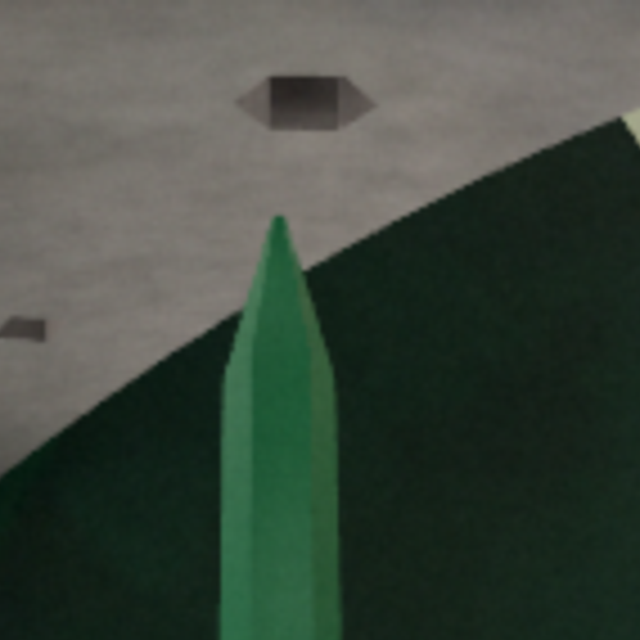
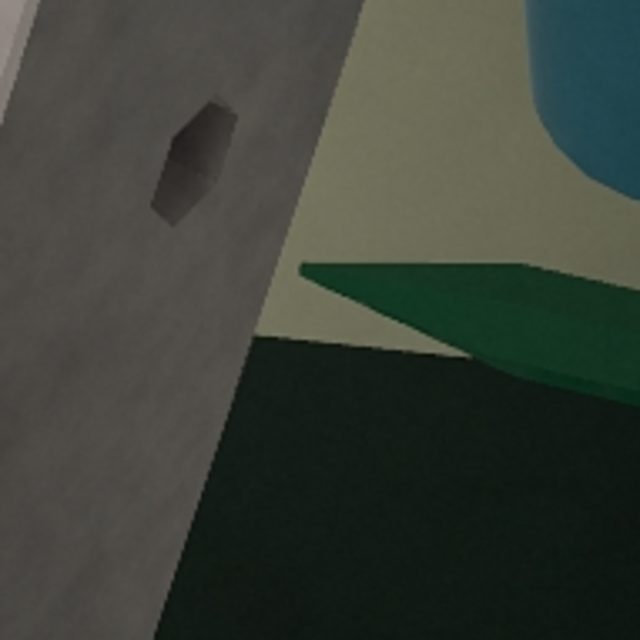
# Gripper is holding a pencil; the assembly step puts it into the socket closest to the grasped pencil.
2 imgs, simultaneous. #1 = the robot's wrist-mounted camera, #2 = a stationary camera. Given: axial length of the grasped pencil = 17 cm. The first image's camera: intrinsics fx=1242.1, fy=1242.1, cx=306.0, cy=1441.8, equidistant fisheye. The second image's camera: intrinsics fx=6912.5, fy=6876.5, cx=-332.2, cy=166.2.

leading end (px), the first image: (278, 219)
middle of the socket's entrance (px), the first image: (305, 103)
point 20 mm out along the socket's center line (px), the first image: (309, 322)
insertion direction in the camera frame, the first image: [-0.01, -0.87, -0.48]
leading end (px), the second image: (302, 269)
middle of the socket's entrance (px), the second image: (195, 160)
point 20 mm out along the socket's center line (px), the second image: (459, 291)
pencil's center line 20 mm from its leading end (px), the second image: (557, 329)
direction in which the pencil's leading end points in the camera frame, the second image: [-0.72, -0.17, 0.67]
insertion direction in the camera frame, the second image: [-0.79, -0.41, 0.45]
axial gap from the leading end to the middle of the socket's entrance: 9.6 mm
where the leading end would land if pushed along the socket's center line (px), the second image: (178, 207)
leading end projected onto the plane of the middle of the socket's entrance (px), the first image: (277, 120)
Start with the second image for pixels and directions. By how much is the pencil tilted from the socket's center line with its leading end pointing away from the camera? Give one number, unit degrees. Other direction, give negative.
16
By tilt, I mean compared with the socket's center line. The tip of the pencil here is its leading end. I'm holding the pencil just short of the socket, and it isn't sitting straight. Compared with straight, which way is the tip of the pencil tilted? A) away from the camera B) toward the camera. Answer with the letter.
A
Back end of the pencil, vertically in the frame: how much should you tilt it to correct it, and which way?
11°, down
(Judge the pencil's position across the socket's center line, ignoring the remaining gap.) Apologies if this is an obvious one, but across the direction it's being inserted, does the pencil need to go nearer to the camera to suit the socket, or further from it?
nearer
